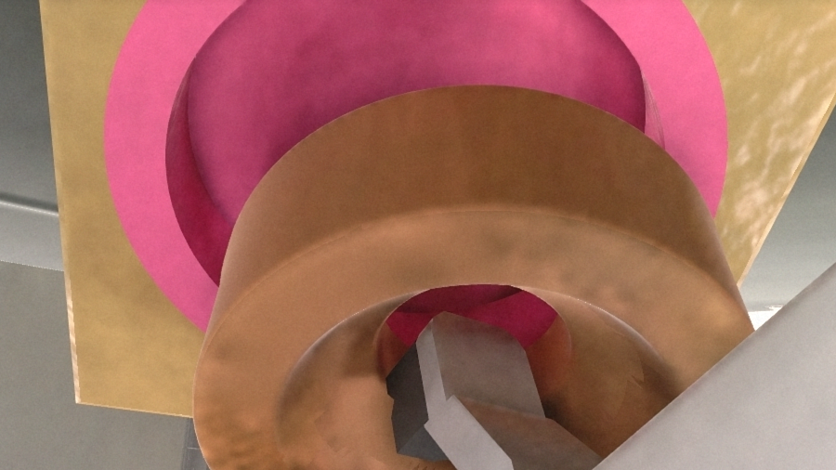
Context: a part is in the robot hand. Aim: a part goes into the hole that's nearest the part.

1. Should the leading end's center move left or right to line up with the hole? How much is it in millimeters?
9.1 mm left

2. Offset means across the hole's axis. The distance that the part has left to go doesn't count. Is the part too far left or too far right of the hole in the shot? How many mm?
Right, 9.1 mm

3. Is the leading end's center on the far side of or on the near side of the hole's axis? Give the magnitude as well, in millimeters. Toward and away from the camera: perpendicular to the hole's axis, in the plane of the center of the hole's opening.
9.7 mm to the far side

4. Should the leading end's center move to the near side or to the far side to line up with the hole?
near side

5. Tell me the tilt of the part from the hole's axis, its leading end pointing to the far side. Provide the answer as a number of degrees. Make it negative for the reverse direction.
-1.0
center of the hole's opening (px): (414, 194)
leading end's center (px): (470, 299)
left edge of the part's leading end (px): (230, 302)
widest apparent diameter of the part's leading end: 491 px
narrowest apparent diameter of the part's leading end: 372 px
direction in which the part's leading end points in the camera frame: [0.01, -0.63, 0.77]
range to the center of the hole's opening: 15.5 cm
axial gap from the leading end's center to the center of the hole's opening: 16.7 mm
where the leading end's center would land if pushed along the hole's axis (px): (467, 239)
